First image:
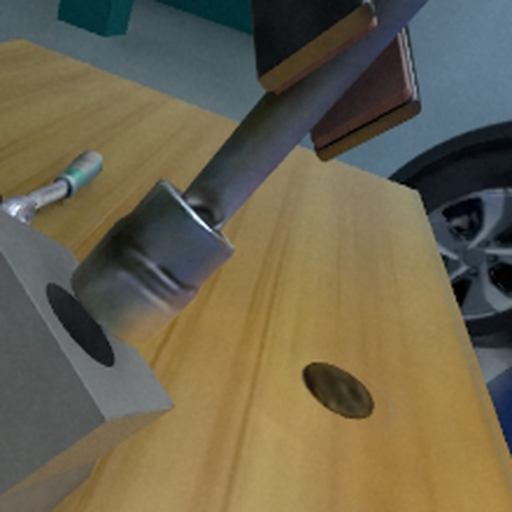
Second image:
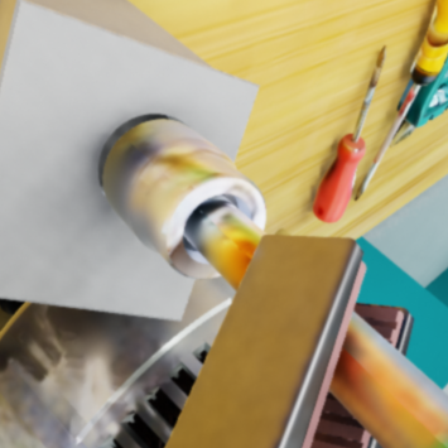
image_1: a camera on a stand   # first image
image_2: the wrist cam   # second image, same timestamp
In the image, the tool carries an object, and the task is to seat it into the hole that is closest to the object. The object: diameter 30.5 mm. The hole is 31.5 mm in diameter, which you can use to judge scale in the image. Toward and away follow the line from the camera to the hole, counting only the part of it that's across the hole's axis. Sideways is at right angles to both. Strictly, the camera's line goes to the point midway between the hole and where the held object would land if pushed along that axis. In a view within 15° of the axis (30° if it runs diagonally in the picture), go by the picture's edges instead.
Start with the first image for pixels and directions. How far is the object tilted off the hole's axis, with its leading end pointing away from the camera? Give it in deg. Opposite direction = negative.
7
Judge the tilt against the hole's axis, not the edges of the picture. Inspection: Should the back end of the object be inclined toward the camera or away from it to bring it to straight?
The back end should be inclined 7° away from the camera.
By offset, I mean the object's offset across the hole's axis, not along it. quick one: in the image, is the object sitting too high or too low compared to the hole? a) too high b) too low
b
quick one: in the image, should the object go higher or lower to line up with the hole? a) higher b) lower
a
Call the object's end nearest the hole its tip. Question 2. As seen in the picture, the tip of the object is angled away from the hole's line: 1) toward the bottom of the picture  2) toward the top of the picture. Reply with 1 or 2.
1
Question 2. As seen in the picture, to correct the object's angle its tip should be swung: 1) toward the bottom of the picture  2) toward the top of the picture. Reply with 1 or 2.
2
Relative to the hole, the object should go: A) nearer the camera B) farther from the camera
A
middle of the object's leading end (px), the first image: (109, 309)
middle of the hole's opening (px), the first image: (81, 324)
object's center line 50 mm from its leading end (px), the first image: (242, 168)
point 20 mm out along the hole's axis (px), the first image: (133, 281)
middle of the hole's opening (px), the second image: (154, 169)
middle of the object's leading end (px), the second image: (156, 172)
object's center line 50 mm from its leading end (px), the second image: (248, 257)
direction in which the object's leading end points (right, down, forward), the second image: [-0.53, -0.47, 0.71]
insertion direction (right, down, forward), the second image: [-0.44, -0.38, 0.82]
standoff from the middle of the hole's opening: 9 mm
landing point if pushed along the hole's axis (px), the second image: (146, 164)
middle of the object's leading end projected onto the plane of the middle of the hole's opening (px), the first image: (86, 327)
